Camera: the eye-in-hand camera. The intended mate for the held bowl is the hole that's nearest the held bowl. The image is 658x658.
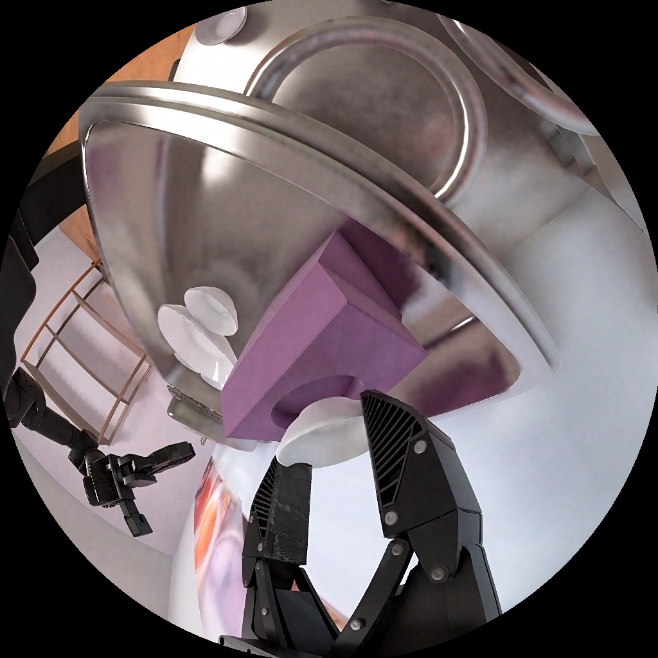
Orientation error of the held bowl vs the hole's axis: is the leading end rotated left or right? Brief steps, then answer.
Leading end at [326, 413]
20 mm back along its center line: [336, 441]
If it were straight, that would be at [338, 441]
The difference has a component of 2.1 px left
At about 1.73 px/mm, that's 2.1 / 1.73 = 1.2 mm
Its tail end leans asin(1.2 / 20) = 3° that way, so its leading end points right
Final answer: right

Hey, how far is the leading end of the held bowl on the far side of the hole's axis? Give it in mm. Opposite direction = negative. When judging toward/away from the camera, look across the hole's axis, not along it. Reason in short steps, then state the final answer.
Leading end at [326, 413], hole at [319, 406]
Gap along the axis ≈ 6.7 mm
Pushed straight in, it lands at [322, 404]
Its miss has a component of 0.4 px closer to the camera
Scale that way ≈ 0.7 px/mm
Offset = 0.4 / 0.7 = 0.6 mm
Final answer: -0.6

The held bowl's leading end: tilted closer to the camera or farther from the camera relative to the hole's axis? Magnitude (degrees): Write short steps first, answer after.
Leading end at [326, 413]
20 mm back along its center line: [336, 441]
If it were straight, that would be at [338, 441]
The difference has a component of 0.6 px closer to the camera
At about 0.49 px/mm, that's 0.6 / 0.49 = 1.2 mm
Its tail end leans asin(1.2 / 20) = 3° that way, so its leading end points farther from the camera
Final answer: farther, 3°

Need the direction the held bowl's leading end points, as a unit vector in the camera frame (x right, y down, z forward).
[-0.29, -0.61, 0.74]
